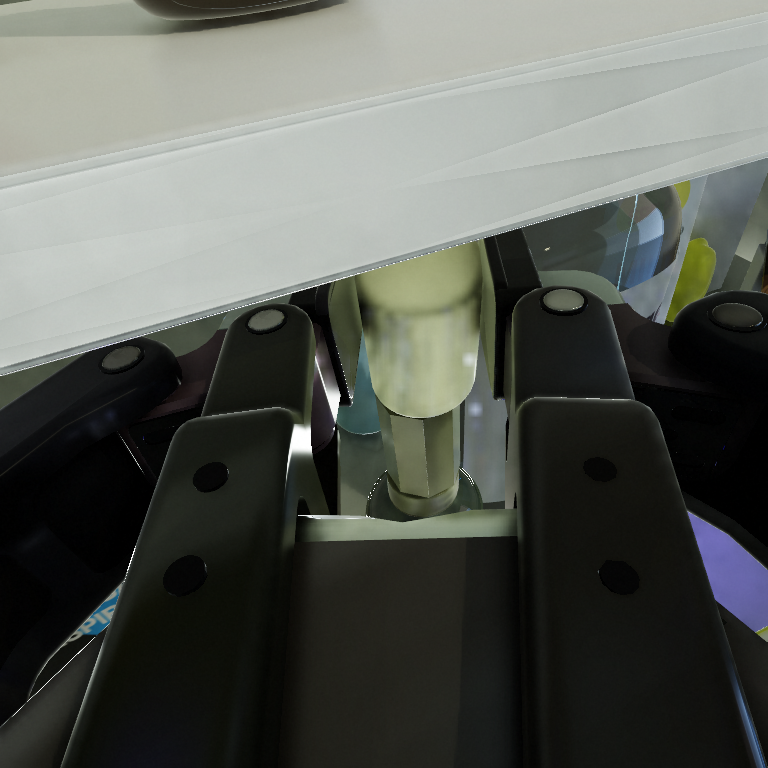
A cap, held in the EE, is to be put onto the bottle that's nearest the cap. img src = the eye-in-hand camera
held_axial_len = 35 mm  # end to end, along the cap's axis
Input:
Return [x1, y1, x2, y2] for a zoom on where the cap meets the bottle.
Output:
[240, 160, 580, 500]
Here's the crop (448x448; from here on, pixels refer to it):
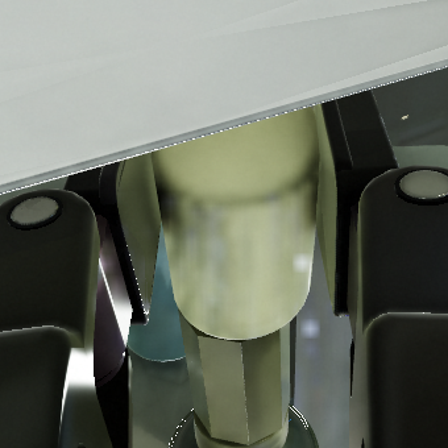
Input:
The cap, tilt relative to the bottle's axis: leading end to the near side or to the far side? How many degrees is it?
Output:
far side, 11°
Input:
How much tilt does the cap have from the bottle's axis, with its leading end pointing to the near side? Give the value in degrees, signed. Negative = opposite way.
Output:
-11
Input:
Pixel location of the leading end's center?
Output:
[241, 285]
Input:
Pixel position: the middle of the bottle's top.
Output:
[233, 302]
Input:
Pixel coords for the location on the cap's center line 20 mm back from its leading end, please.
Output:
[235, 209]
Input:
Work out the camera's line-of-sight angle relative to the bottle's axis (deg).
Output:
47°
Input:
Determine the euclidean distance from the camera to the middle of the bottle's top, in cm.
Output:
12.5 cm
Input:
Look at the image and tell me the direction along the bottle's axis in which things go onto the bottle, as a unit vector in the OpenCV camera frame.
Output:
[0.11, 0.73, 0.67]
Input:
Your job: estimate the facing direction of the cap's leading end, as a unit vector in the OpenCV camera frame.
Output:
[0.11, 0.59, 0.80]
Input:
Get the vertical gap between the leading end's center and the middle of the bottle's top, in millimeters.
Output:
4.1 mm
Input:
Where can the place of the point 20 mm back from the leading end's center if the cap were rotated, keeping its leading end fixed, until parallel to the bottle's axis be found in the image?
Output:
[234, 193]
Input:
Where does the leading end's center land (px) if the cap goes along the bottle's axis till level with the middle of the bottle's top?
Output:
[242, 301]
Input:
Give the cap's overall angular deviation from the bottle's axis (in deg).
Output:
11°
